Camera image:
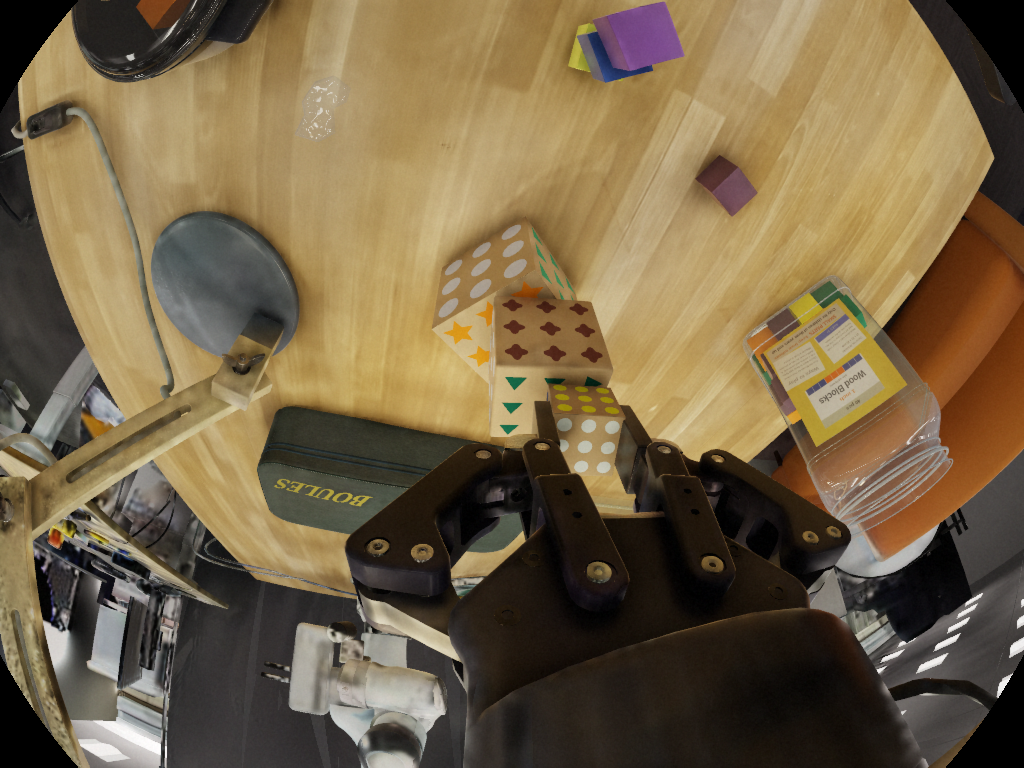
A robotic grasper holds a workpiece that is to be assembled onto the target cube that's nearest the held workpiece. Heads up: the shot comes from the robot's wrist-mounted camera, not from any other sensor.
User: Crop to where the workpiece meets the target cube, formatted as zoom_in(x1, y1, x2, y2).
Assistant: zoom_in(430, 280, 740, 590)
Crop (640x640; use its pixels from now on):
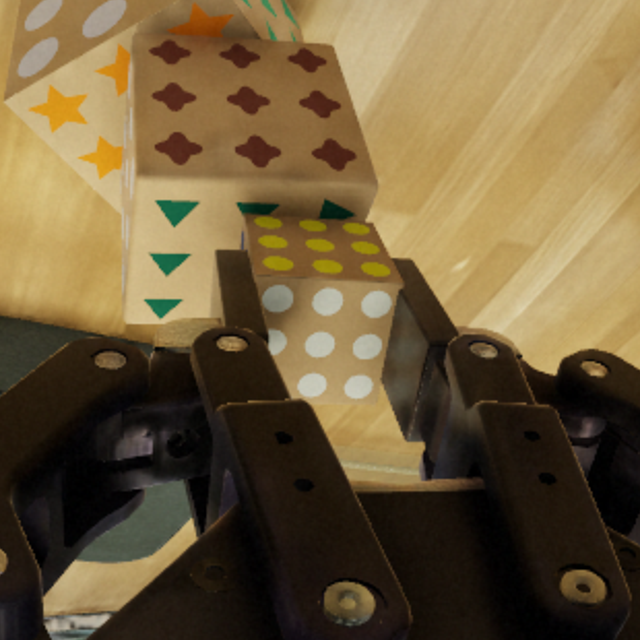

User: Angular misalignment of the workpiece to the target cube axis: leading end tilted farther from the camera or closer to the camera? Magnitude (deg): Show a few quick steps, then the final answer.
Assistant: If it were straight, the workpiece would be seen about 53° from end-on
It's seen about 29° from end-on
Its rear end leans 53 - 29 = 24° closer to the camera, so its leading end points farther from the camera
Answer: farther, 24 deg

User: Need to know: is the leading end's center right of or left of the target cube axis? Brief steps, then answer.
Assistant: Leading end at [300, 275], target cube at [242, 263]
Gap along the axis ≈ 7.6 mm
Pushed straight on, it lands at [295, 250]
Its miss has a component of 53.7 px right
Scale that way ≈ 4.26 px/mm
Offset = 53.7 / 4.26 = 12.6 mm
Answer: right

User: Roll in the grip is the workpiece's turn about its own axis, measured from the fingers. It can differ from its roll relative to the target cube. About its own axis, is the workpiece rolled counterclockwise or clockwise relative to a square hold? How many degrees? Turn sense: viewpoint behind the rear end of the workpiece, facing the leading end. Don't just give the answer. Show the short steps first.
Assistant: Across its leading end, its midline runs from [236, 271] to [362, 279]
Square in the fingers, that would run from [236, 273] to [362, 278]
So it's rolled about 1° clockwise
Answer: clockwise, 1 deg

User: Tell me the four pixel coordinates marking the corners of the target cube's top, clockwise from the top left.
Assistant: [137, 178], [381, 187], [324, 328], [123, 326]

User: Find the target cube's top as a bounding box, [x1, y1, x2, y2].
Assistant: [123, 178, 381, 328]

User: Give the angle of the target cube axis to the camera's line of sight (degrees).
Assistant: 51 deg

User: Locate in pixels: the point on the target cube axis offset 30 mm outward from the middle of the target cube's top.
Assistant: [257, 371]

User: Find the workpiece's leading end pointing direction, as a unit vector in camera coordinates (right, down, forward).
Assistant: [0.01, -0.39, 0.92]
